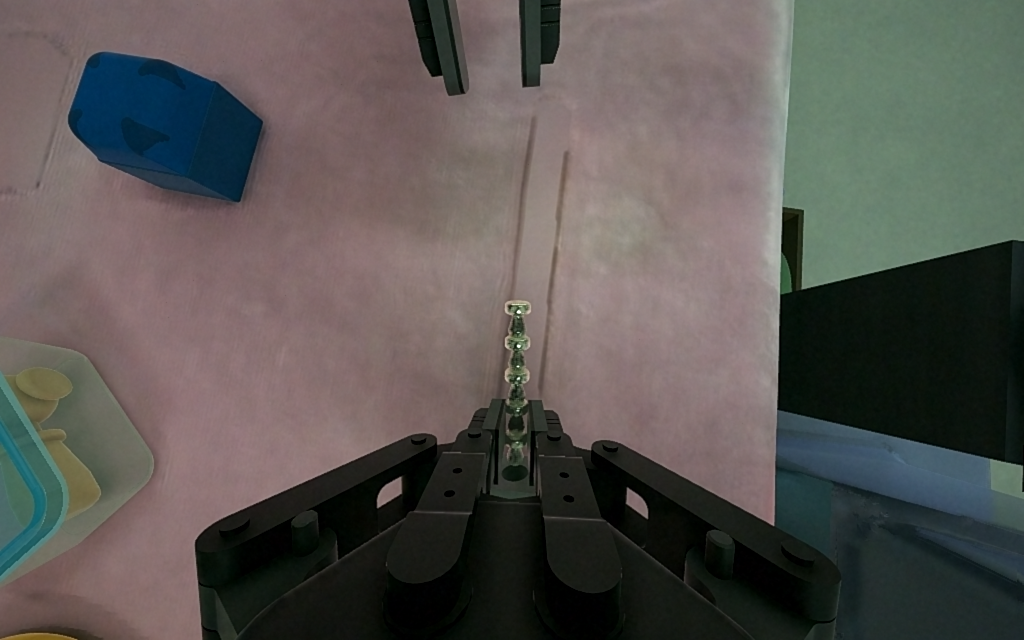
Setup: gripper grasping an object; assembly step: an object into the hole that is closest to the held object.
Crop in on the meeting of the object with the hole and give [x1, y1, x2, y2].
[440, 390, 570, 520]
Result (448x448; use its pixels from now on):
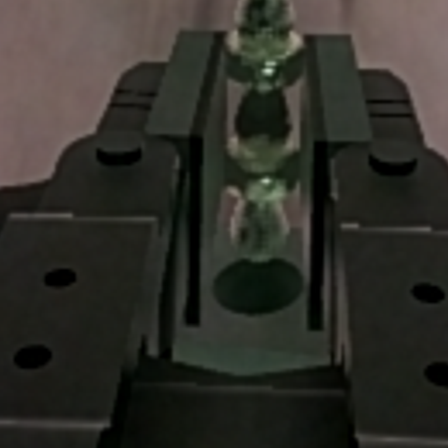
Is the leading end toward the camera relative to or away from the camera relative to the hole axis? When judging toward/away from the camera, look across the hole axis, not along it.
away
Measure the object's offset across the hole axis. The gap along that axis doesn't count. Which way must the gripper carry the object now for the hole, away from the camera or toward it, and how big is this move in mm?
Toward the camera, 5 mm.
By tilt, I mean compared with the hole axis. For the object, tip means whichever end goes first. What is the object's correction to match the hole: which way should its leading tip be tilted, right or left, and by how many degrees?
Right, 5 degrees
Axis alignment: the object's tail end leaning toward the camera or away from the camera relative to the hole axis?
toward
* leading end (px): [258, 248]
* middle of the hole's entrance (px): [258, 284]
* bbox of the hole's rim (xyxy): [211, 255, 304, 315]
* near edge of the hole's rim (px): [260, 315]
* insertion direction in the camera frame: [0.07, 0.99, 0.15]
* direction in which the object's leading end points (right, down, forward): [-0.01, 0.98, 0.21]
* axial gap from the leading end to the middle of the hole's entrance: 2 mm
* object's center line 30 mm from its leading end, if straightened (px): [243, 53]
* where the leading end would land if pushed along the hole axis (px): [259, 262]
